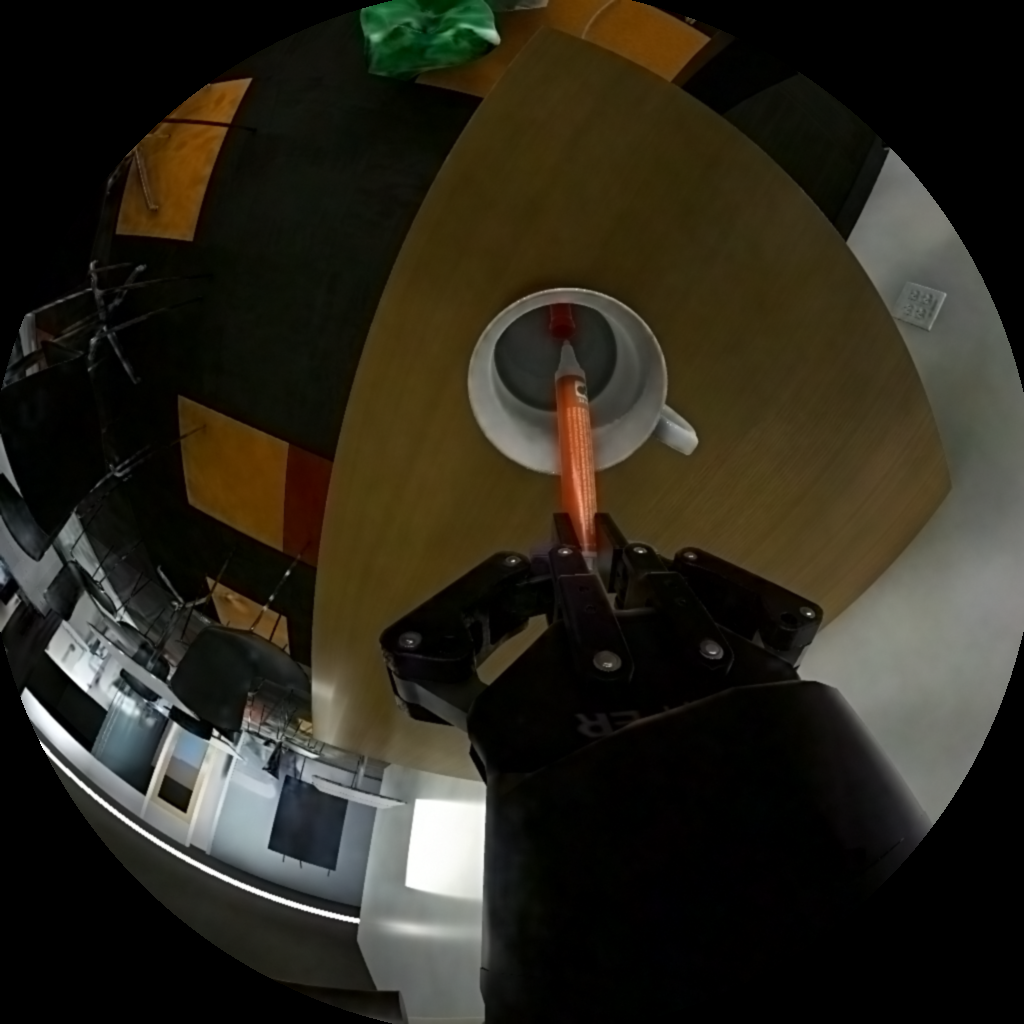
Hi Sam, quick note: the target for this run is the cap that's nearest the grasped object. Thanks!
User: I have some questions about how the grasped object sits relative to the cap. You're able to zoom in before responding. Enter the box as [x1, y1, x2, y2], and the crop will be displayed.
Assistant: [510, 300, 610, 400]
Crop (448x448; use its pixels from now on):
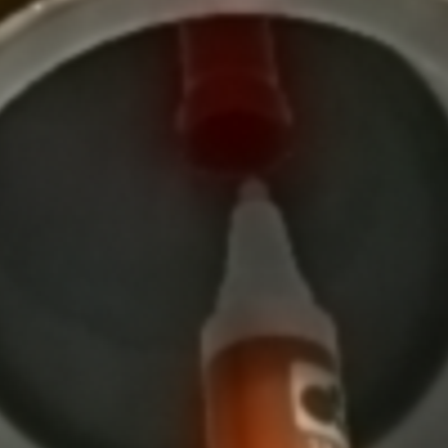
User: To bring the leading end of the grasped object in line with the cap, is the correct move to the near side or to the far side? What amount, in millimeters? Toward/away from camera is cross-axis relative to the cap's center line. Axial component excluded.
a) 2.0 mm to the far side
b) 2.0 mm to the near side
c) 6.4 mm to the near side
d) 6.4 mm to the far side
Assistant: b
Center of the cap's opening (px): x=236, y=141
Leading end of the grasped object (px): x=252, y=185
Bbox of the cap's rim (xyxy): [187, 110, 284, 171]
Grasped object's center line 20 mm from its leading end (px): x=265, y=305
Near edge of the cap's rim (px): x=232, y=110
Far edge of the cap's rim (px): x=239, y=171
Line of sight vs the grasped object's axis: 50 degrees
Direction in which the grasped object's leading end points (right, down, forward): [0.00, -0.97, 0.24]
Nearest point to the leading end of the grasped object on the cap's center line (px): x=239, y=176
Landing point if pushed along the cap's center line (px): x=249, y=150
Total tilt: 1 degree
